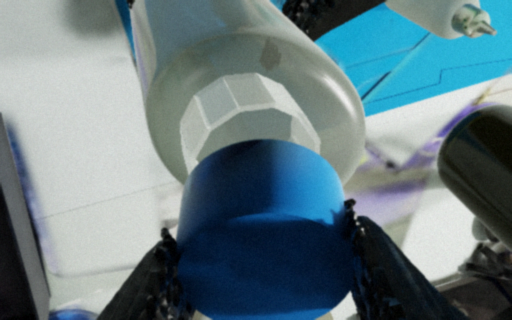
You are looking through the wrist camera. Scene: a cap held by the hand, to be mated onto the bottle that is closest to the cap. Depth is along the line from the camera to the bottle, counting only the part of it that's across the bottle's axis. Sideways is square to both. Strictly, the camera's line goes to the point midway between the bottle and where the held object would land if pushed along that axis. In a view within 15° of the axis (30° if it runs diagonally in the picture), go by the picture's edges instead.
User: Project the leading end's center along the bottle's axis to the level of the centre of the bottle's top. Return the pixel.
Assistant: (256, 190)
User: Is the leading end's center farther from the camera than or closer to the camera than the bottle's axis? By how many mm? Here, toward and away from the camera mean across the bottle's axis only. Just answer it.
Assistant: 7 mm farther
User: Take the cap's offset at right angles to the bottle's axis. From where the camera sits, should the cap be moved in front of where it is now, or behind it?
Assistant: in front
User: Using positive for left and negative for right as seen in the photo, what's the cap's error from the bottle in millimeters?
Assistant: +3 mm
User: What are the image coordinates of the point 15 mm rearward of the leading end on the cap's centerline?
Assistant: (265, 253)
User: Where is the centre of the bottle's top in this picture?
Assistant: (257, 164)
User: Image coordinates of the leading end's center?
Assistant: (262, 204)
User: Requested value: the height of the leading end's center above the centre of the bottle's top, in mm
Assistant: 6
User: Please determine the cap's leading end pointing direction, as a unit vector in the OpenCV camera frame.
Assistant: [-0.03, -0.61, 0.79]
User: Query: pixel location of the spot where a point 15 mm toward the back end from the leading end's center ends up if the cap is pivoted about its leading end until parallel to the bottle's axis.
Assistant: (281, 247)
